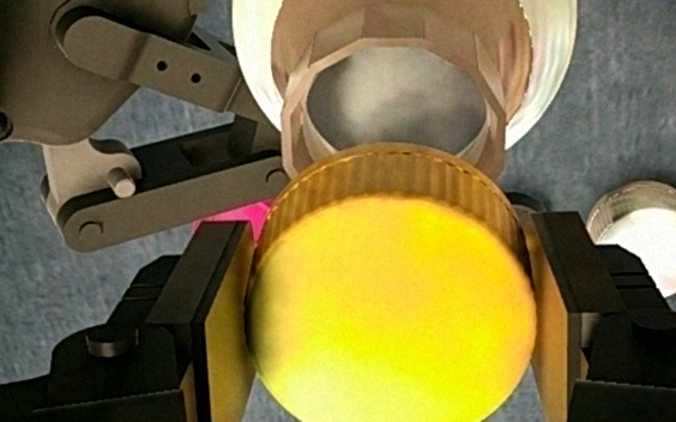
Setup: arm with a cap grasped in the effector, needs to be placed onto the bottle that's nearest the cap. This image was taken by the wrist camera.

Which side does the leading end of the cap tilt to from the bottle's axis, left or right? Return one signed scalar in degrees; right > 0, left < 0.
0
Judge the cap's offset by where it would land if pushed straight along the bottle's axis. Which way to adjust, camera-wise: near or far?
Near.
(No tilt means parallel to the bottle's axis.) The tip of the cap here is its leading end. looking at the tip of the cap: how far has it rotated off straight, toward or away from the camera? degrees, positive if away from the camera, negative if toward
+5°
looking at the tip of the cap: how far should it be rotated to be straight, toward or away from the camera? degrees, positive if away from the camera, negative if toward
-5°
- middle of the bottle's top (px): [393, 141]
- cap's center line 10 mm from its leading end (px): [391, 302]
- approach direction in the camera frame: [0.02, -0.43, 0.90]
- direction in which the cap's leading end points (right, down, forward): [0.01, -0.35, 0.94]
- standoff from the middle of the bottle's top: 9.9 mm
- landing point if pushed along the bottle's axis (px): [393, 229]
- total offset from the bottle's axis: 15.1 mm
